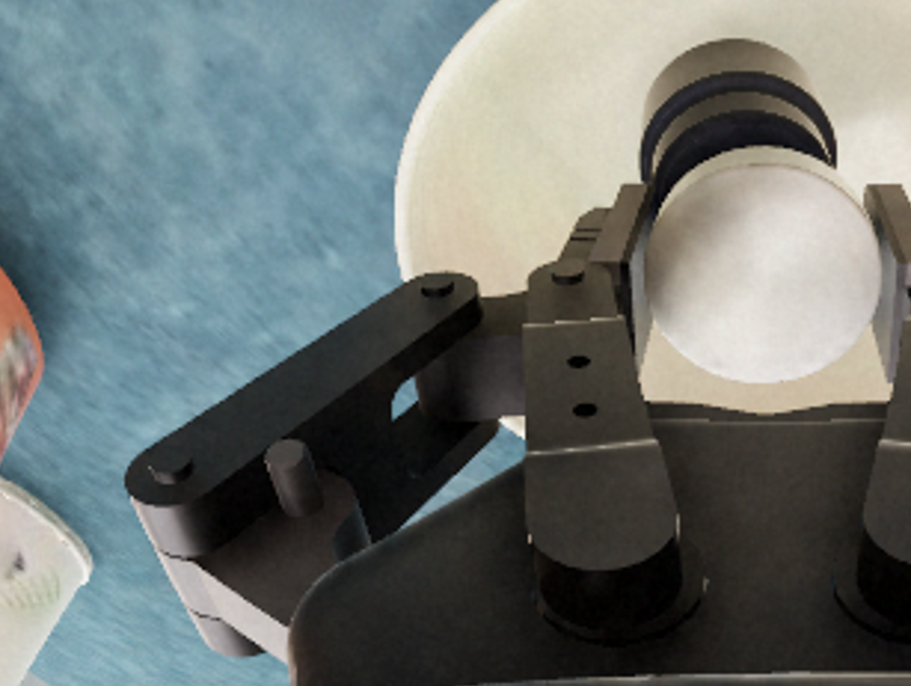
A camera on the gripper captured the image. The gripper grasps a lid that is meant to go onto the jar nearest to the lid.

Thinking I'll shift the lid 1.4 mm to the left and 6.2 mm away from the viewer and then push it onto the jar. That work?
Not yet. That move goes the wrong way. Swing the lid's rear end 3 deg to the right and 16 deg away from the viewer, pivoting on its leading end. Shift the lid 1.4 mm to the left and 6.2 mm toward the viewer. Then push it straight on.
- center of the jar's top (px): (744, 198)
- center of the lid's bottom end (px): (762, 253)
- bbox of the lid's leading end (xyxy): [651, 146, 873, 351]
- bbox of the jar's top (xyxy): [652, 117, 833, 270]
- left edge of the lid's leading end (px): (653, 269)
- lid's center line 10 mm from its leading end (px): (763, 274)
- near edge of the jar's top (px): (730, 117)
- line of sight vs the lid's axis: 21 deg
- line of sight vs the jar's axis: 33 deg
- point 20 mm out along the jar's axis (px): (755, 262)
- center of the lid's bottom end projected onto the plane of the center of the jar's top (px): (757, 223)
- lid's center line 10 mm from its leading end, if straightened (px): (769, 288)
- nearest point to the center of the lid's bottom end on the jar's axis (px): (749, 227)
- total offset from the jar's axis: 6.3 mm
